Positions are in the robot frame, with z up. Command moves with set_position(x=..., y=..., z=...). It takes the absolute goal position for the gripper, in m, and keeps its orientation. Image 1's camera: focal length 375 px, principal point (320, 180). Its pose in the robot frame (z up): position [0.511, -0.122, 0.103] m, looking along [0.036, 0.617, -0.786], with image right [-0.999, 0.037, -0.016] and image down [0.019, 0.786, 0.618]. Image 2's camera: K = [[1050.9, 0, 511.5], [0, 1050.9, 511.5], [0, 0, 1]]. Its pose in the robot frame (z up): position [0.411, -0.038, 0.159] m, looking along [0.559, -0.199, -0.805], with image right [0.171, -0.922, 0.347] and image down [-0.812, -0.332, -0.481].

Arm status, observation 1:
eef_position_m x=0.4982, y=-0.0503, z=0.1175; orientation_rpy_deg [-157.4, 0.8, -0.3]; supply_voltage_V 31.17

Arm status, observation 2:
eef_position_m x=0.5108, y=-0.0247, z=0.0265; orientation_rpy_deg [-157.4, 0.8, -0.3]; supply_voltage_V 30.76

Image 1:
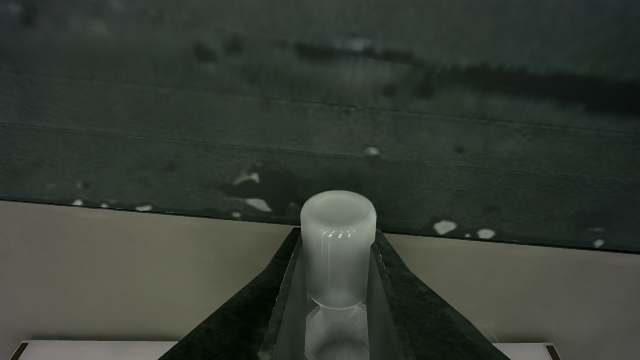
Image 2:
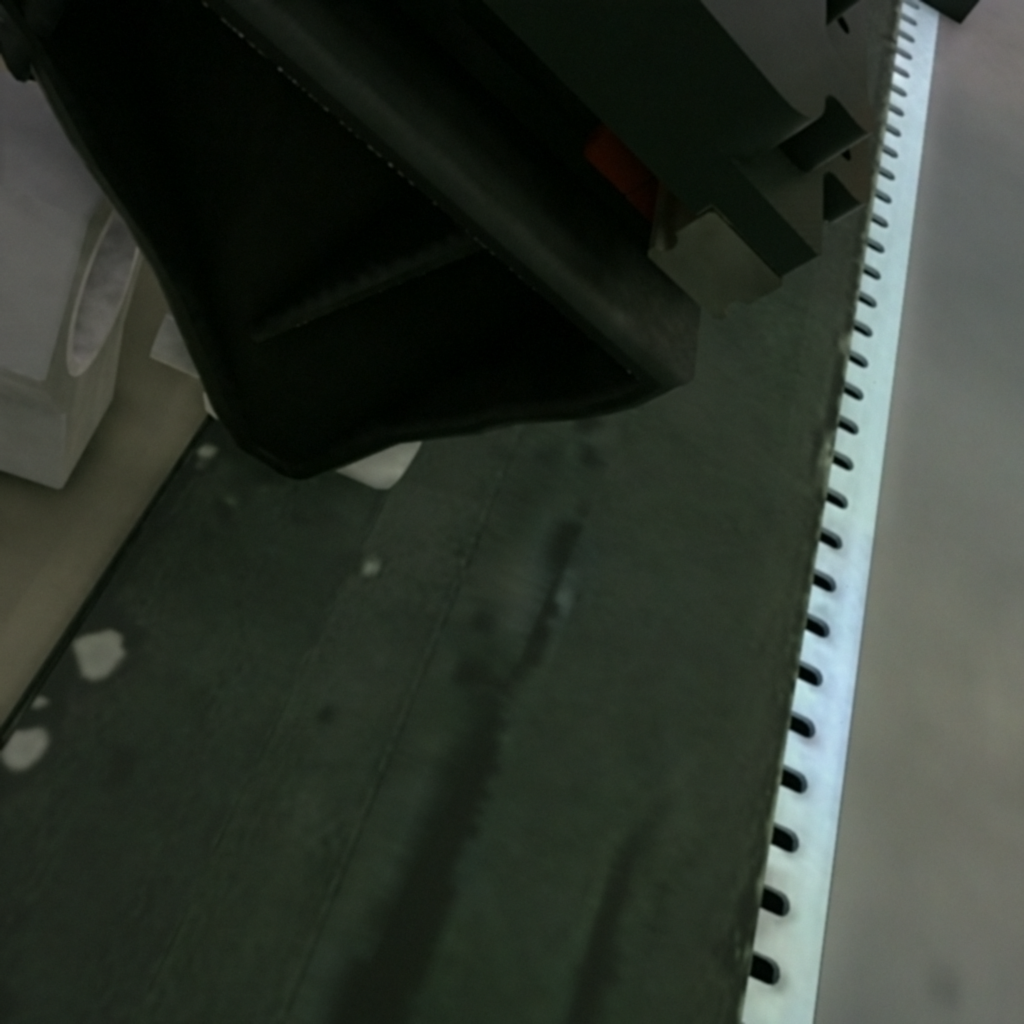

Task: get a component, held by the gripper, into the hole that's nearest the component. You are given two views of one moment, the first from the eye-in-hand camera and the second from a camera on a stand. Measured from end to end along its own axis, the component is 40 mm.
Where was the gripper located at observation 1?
x=0.4982, y=-0.0503, z=0.1175
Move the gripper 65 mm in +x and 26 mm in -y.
set_position(x=0.5758, y=-0.0507, z=0.0265)
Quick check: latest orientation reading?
[-157.4, 0.8, -0.3]
